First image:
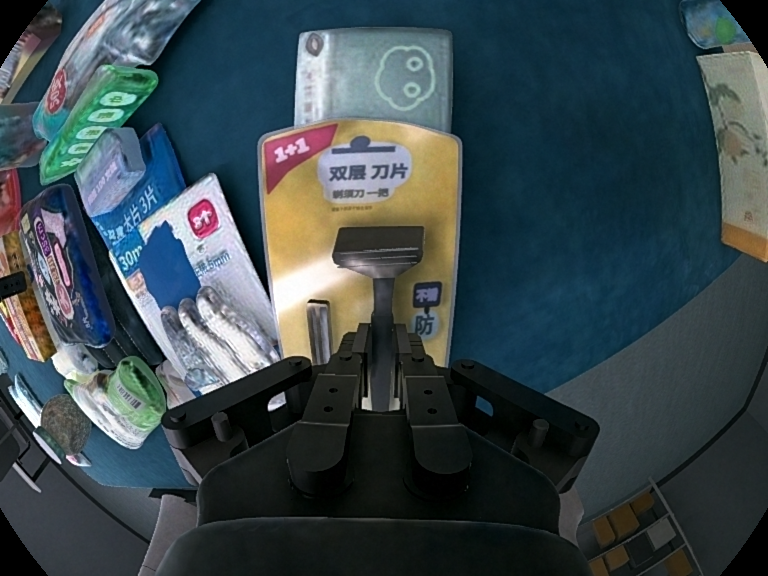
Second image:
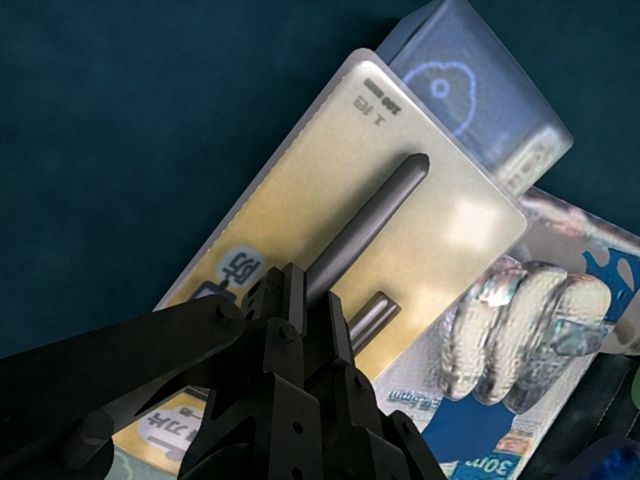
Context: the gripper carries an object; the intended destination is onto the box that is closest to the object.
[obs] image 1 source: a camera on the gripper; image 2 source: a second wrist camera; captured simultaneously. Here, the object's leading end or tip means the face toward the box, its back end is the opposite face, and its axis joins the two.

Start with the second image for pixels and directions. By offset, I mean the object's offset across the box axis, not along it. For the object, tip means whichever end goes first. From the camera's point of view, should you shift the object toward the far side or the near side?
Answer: The far side

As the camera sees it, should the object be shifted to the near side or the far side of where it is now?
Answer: the far side

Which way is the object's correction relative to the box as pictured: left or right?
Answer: Left

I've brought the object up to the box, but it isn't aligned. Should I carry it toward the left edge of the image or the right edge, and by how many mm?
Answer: The left edge, 7.0 mm

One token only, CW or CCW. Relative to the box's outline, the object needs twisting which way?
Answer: CW

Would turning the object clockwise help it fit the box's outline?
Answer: Yes.

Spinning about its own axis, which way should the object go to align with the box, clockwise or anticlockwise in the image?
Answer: It should go clockwise.
